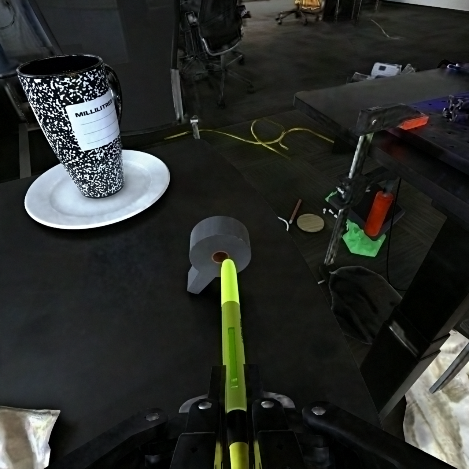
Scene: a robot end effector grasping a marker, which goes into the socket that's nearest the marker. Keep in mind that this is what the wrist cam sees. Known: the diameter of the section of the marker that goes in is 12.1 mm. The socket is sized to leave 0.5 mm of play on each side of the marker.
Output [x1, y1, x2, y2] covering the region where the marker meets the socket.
[180, 230, 280, 330]
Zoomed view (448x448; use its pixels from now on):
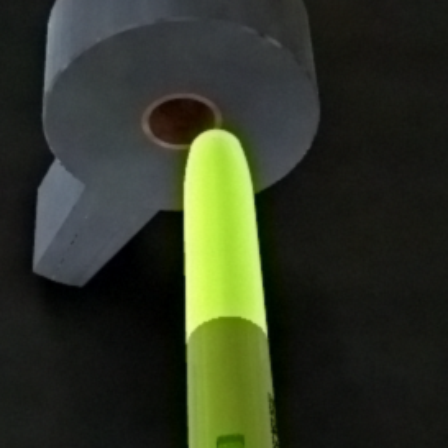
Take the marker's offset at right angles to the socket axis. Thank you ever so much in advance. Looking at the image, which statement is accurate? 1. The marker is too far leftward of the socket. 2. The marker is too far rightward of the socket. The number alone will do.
2
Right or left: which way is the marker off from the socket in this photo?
It's off to the right.
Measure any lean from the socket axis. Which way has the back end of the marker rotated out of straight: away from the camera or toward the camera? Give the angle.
Toward the camera, 11°
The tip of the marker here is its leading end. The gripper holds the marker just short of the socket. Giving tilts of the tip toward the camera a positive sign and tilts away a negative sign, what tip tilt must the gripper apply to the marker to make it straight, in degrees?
+11°
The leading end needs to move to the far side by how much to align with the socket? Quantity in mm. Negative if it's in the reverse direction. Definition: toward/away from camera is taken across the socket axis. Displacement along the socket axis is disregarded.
+10.0
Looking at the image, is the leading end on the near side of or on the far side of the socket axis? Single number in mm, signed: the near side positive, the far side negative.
+10.0
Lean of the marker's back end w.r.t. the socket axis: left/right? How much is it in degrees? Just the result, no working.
0 degrees
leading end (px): (215, 146)
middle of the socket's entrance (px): (182, 121)
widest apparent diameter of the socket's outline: 67 px
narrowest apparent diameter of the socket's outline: 47 px
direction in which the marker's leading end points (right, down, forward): [-0.05, -0.52, 0.85]
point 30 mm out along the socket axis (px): (186, 242)
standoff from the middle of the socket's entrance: 16.3 mm
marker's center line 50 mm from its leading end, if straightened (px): (229, 382)
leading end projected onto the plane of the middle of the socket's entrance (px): (212, 83)
